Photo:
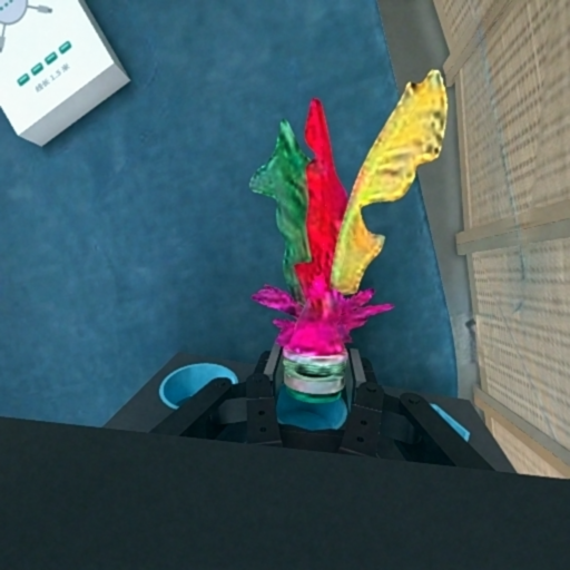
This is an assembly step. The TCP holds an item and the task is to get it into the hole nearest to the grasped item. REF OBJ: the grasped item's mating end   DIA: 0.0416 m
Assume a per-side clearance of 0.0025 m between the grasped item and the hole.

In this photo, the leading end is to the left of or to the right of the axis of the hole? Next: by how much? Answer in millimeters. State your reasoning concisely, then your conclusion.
Leading end at (313, 391), hole at (307, 403)
Gap along the axis ≈ 10.1 mm
Pushed straight in, it lands at (311, 404)
Its miss has a component of 4.4 px right
Scale that way ≈ 1.56 px/mm
Offset = 4.4 / 1.56 = 2.8 mm
So: Right, 2.8 mm
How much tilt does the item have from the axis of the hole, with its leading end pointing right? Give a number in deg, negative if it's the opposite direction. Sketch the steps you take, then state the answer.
Leading end at (313, 391)
50 mm back along its center line: (316, 313)
If it were straight, that would be at (322, 320)
The difference has a component of 6.8 px left
At about 1.65 px/mm, that's 6.8 / 1.65 = 4.1 mm
Its tail end leans asin(4.1 / 50) = 5° that way, so its leading end points right
So: 5
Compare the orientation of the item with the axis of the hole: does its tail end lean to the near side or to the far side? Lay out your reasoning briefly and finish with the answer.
If it were straight, the item would be seen about 53° from end-on
It's seen about 68° from end-on
Its tail end leans 68 - 53 = 15° to the far side, so its leading end points to the near side
So: Far side
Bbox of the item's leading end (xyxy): [286, 381, 340, 403]
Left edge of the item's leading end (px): (286, 389)
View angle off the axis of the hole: 51°
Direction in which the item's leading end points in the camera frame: [-0.04, 1.00, 0.03]
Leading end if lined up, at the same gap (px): (308, 390)
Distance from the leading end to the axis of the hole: 2.8 mm
